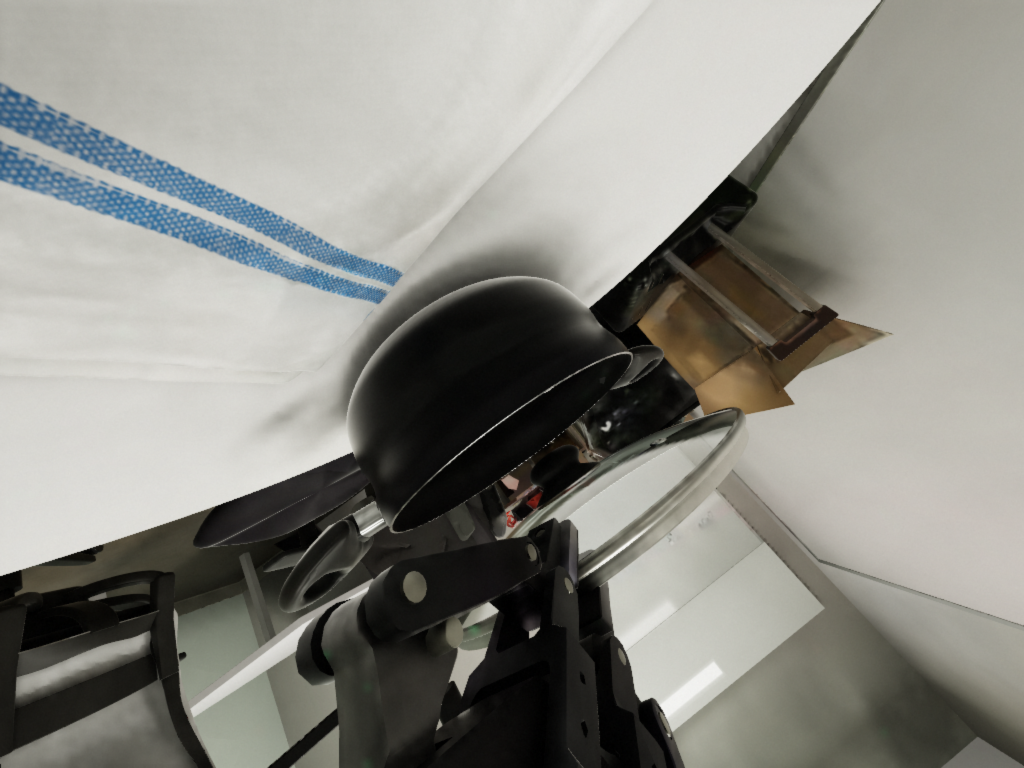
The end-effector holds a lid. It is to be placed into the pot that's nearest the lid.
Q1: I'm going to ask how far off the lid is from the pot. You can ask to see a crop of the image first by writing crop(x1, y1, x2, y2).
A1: crop(370, 160, 870, 660)
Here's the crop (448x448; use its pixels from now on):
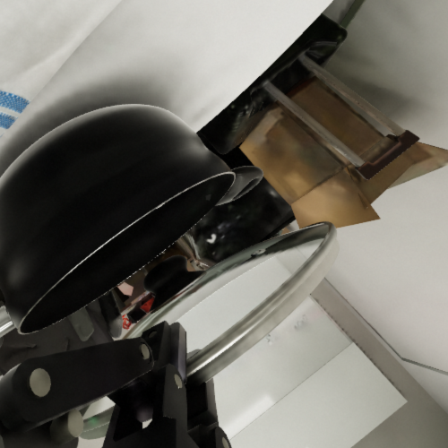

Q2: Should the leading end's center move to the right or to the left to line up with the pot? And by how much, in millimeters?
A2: 12.9 mm left

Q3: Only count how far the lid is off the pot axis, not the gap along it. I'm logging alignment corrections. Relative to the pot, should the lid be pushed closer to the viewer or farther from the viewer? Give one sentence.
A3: It should be pushed farther from the viewer.

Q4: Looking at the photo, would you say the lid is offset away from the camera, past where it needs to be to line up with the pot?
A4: No

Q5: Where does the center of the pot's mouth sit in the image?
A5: (136,256)

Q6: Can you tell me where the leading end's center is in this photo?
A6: (158,264)

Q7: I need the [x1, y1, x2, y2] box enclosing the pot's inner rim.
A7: [19, 172, 233, 331]

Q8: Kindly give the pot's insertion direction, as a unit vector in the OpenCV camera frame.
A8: [-0.57, -0.76, 0.32]

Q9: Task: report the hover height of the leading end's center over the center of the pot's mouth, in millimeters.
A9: 21.1

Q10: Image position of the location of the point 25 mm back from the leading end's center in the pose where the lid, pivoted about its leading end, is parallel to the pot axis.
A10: (176,287)

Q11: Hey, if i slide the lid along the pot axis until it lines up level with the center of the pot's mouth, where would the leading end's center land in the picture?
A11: (144,245)

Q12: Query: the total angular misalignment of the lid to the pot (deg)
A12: 1

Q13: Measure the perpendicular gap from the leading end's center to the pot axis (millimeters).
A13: 26.4
